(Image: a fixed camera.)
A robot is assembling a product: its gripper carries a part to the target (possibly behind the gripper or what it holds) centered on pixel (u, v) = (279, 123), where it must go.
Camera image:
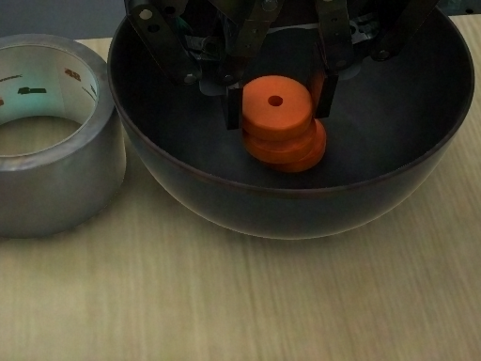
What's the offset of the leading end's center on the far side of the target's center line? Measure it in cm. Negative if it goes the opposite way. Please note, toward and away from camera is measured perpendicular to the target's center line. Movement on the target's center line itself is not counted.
0.21
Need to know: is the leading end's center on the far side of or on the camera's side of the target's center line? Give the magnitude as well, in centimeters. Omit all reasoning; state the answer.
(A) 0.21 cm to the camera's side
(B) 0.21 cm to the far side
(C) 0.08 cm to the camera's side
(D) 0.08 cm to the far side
B
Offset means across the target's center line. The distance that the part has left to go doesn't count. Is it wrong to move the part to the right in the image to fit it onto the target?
No
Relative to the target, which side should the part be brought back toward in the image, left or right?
Right
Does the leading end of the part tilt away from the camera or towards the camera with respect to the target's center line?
Away
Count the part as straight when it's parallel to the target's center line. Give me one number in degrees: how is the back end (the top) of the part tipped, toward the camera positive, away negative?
+3.7°
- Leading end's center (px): [274, 115]
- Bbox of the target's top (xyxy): [242, 98, 316, 149]
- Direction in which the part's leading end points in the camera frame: [-0.03, 0.63, 0.78]
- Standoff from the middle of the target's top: 0.36 cm
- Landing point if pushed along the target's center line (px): [274, 120]
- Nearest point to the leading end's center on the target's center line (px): [279, 118]
